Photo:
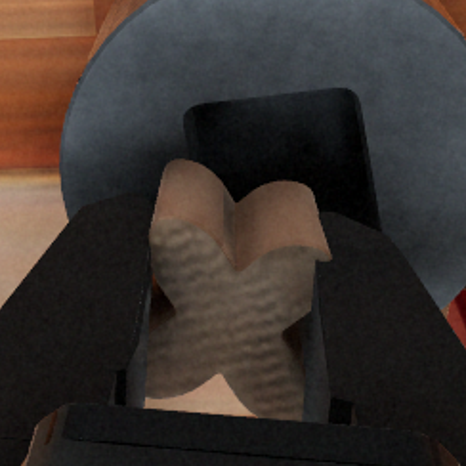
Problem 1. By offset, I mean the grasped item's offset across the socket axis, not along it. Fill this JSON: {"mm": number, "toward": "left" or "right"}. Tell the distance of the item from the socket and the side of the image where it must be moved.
{"mm": 9, "toward": "right"}
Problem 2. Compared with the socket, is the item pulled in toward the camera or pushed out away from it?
Pushed out
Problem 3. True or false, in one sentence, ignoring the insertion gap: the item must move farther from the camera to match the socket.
False, it must not move farther from the camera.
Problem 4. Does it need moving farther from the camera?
No.
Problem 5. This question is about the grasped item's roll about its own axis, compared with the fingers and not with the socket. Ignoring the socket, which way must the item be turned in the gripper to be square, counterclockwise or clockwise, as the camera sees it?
It must be turned counterclockwise in the gripper.
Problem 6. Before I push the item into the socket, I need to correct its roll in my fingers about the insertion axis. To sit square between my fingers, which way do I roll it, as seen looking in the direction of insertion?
Counterclockwise
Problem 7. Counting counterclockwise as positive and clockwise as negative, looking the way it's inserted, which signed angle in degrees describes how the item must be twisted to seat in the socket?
19°
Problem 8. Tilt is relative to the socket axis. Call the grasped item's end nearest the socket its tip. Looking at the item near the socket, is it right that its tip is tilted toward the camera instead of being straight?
No
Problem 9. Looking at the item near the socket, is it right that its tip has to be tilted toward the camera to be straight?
Yes
